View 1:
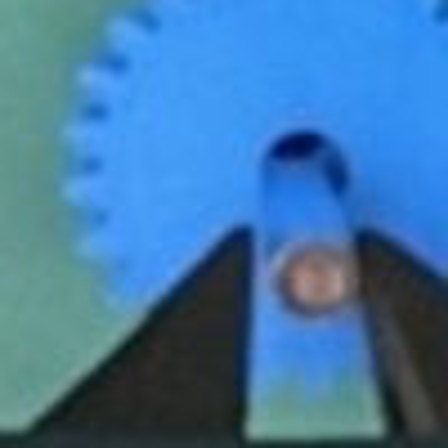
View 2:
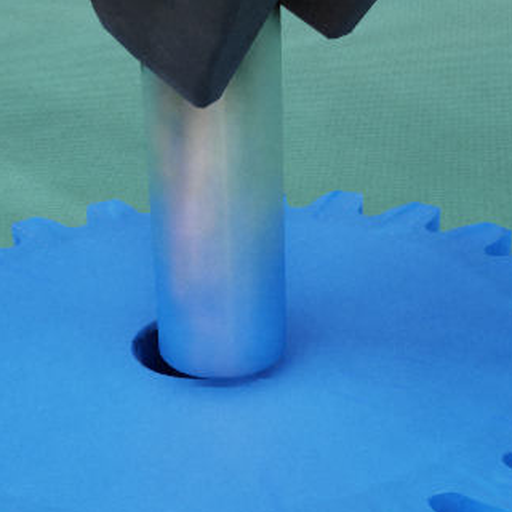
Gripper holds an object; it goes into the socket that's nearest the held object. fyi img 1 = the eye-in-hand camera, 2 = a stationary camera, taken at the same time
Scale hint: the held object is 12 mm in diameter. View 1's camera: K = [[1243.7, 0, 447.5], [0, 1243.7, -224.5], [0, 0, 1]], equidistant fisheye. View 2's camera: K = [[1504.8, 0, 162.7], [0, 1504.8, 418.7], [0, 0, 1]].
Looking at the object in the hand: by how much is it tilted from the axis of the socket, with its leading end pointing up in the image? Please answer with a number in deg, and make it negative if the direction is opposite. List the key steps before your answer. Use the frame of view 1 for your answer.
Leading end at [294, 193]
50 mm back along its center line: [316, 281]
If it were straight, that would be at [315, 274]
The difference has a component of 7.8 px down in the image
At about 7.4 px/mm, that's 7.8 / 7.4 = 1.1 mm
Its tail end leans asin(1.1 / 50) = 1° that way, so its leading end points up in the image
Final answer: 1

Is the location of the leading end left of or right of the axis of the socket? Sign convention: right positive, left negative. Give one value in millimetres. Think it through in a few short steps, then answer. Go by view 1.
Leading end at [294, 193], socket at [305, 171]
Gap along the axis ≈ 0.9 mm
Pushed straight in, it lands at [294, 191]
Its miss has a component of 11.4 px left
Scale that way ≈ 6.0 px/mm
Offset = 11.4 / 6.0 = 1.9 mm
Final answer: -1.9

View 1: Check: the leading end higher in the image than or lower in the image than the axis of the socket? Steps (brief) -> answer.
Leading end at [294, 193], socket at [305, 171]
Gap along the axis ≈ 0.9 mm
Pushed straight in, it lands at [294, 191]
Its miss has a component of 20.0 px down in the image
Scale that way ≈ 5.79 px/mm
Offset = 20.0 / 5.79 = 3.5 mm
Final answer: lower

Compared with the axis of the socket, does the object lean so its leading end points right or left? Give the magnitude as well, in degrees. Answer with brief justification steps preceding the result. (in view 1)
Leading end at [294, 193]
50 mm back along its center line: [316, 281]
If it were straight, that would be at [315, 274]
The difference has a component of 0.9 px right
At about 7.88 px/mm, that's 0.9 / 7.88 = 0.1 mm
Its tail end leans asin(0.1 / 50) = 0° that way
Final answer: 0 degrees
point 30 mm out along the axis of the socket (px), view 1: [318, 211]
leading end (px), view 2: [223, 349]
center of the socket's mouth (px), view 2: [207, 341]
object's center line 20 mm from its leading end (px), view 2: [214, 149]
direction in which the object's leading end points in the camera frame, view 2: [0.06, 0.86, 0.52]
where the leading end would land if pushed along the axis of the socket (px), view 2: [223, 358]

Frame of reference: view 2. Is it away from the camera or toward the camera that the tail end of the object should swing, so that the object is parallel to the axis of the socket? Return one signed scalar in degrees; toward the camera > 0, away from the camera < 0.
-1
